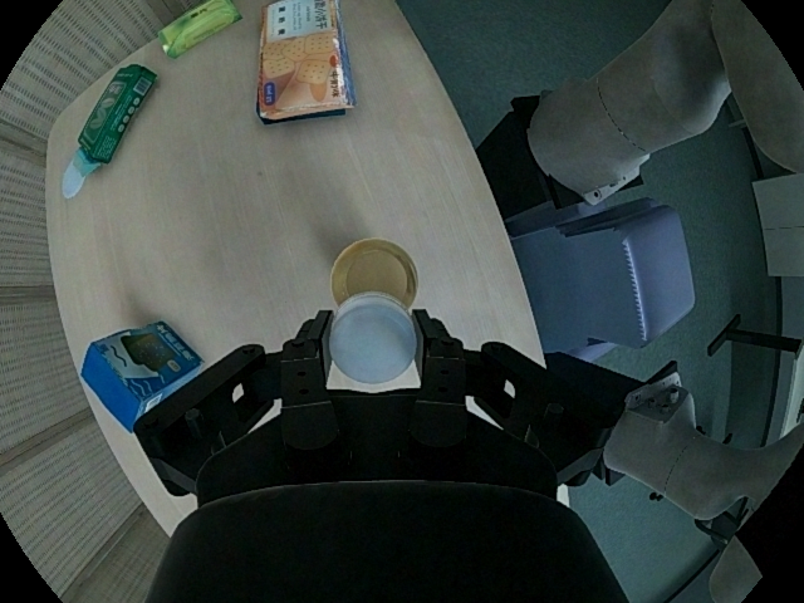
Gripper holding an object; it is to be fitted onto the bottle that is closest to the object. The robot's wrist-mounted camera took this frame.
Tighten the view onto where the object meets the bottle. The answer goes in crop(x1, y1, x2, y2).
crop(250, 210, 490, 450)
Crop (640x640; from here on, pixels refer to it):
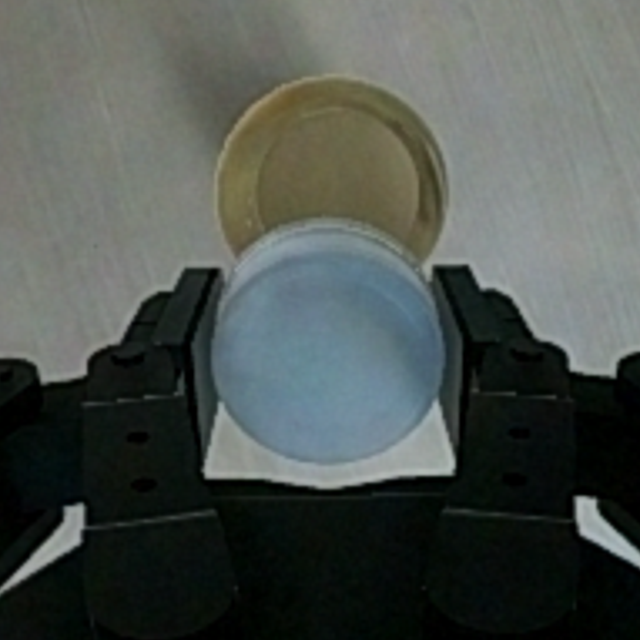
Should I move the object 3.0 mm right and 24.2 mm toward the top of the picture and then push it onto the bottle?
Not yet. Tilt the object's rear end 14 deg toward the top of the picture, pivoting on its leading end. Then make that move, and guide it straight on.
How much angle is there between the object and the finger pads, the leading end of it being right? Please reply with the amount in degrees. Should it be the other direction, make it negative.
0
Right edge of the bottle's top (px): (419, 192)
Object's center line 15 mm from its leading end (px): (327, 355)
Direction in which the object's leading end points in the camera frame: [-0.10, -0.30, 0.95]
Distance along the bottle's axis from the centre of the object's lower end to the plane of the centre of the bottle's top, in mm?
Hard to tell when looking along the axis: about 19 to 38 mm. A look from the side would settle it.
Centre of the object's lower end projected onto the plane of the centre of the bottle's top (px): (324, 305)
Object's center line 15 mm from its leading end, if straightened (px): (328, 335)
